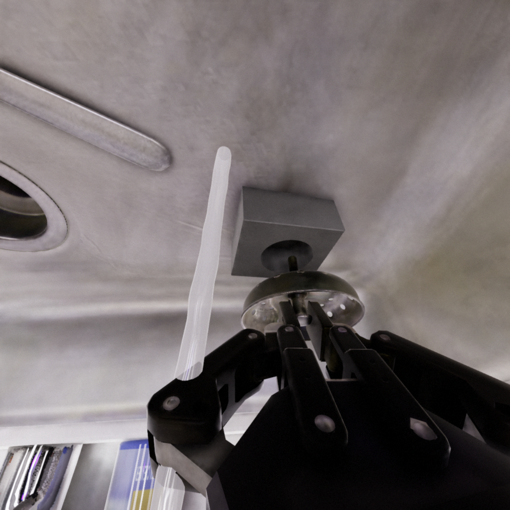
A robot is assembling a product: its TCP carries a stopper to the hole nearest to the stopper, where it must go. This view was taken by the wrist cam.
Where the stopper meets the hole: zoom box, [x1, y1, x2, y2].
[210, 230, 340, 360]
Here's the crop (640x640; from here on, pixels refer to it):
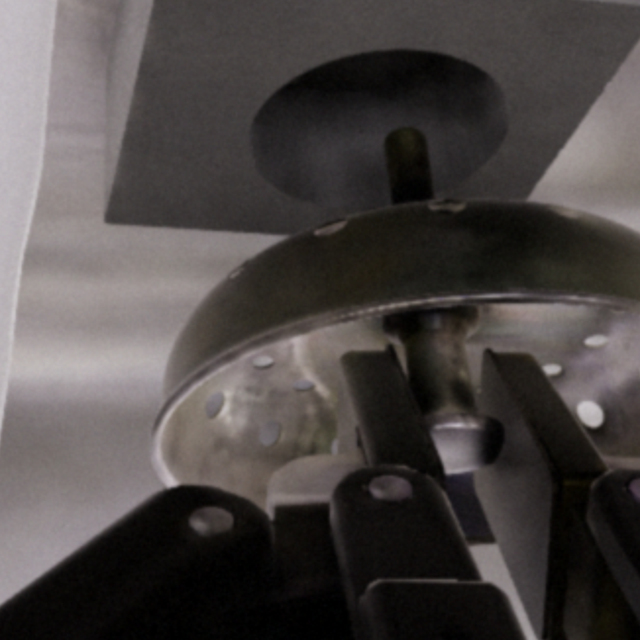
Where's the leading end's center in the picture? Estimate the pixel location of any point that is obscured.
[404, 136]
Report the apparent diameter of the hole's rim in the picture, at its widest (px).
264
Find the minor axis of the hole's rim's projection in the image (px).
155
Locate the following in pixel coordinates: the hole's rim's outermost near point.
[362, 52]
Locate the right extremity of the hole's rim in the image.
[510, 113]
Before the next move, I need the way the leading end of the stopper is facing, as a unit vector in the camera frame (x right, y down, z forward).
[-0.02, -0.78, 0.62]
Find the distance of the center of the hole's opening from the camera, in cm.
18.9 cm
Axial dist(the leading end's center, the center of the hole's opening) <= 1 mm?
yes
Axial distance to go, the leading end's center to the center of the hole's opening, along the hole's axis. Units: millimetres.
1 mm
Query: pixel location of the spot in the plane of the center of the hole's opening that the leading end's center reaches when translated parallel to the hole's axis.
[403, 132]
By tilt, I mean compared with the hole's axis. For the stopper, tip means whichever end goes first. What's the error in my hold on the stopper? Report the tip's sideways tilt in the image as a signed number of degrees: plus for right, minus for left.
2°
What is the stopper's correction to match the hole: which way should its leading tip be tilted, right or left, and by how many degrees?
Left, 2 degrees
